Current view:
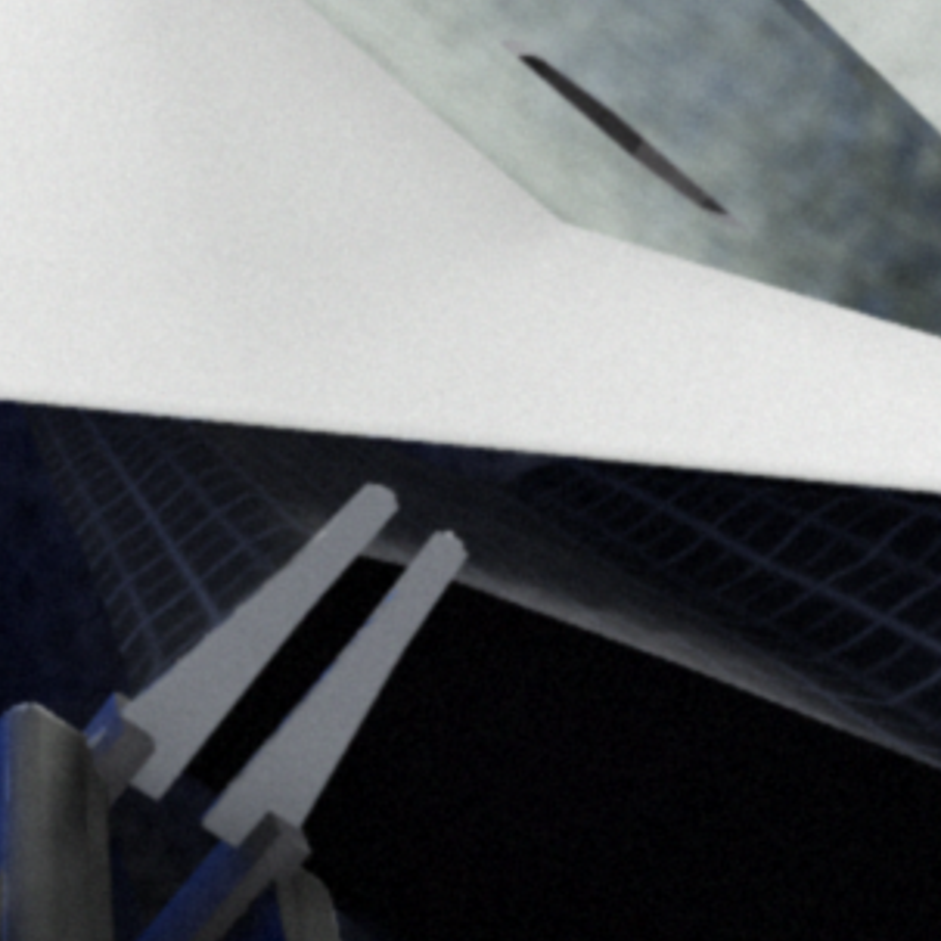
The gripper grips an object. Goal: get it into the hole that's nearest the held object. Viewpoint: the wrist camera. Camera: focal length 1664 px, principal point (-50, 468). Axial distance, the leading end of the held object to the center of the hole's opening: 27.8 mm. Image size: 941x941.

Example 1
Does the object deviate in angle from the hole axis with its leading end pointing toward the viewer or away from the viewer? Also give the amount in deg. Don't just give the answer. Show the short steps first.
Leading end at (422, 513)
30 mm back along its center line: (161, 832)
If it were straight, that would be at (157, 838)
The difference has a component of 6.6 px away from the viewer
At about 3.34 px/mm, that's 6.6 / 3.34 = 2.0 mm
Its tail end leans asin(2.0 / 30) = 4° that way, so its leading end points toward the viewer
Answer: 4° toward

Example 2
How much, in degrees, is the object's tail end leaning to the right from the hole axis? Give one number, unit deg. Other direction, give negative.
0
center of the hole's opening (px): (622, 134)
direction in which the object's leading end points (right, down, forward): [0.58, -0.79, -0.21]
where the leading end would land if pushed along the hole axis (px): (686, 188)
